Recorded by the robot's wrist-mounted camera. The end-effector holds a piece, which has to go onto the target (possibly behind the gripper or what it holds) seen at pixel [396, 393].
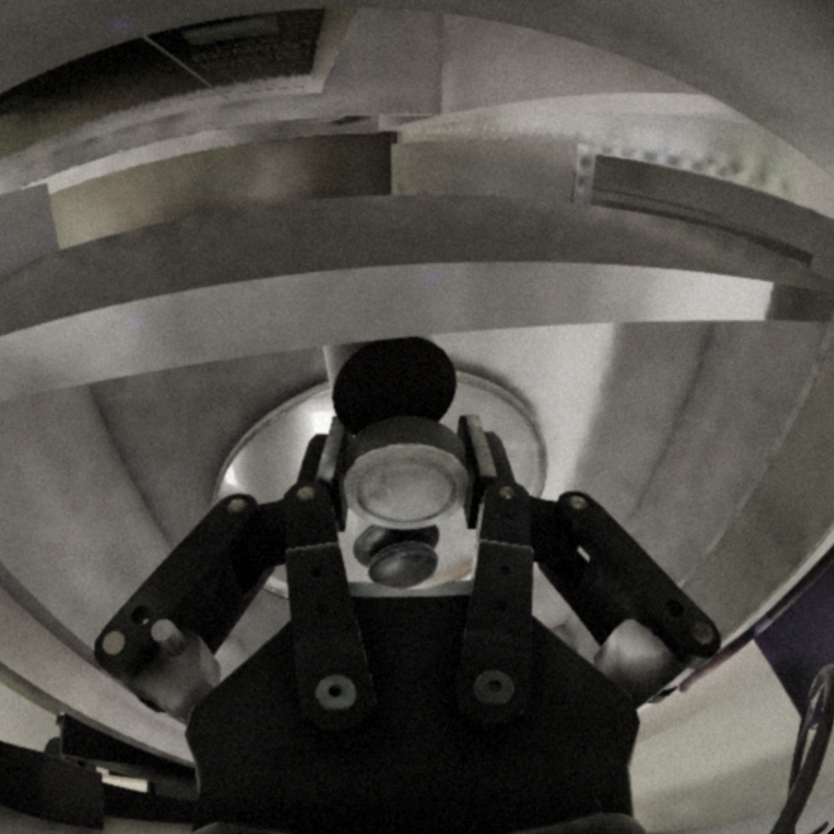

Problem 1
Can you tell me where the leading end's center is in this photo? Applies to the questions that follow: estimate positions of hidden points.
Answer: (405, 462)

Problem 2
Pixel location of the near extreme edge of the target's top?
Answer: (376, 339)

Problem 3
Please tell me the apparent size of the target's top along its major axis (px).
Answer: 127 px

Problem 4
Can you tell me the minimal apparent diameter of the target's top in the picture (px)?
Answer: 104 px

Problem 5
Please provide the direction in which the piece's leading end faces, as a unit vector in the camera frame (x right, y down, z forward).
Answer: [-0.02, -0.63, 0.78]

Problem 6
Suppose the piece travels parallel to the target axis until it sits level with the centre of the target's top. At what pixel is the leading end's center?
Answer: (399, 446)

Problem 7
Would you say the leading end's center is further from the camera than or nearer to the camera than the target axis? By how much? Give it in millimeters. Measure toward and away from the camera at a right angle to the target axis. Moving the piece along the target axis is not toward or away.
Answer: further, 21 mm

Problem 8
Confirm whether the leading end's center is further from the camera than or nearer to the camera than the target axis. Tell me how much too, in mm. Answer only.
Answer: further, 21 mm

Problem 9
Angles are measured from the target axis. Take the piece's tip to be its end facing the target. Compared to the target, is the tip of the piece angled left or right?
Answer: Right.

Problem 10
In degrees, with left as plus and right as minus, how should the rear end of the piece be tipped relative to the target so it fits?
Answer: -13°
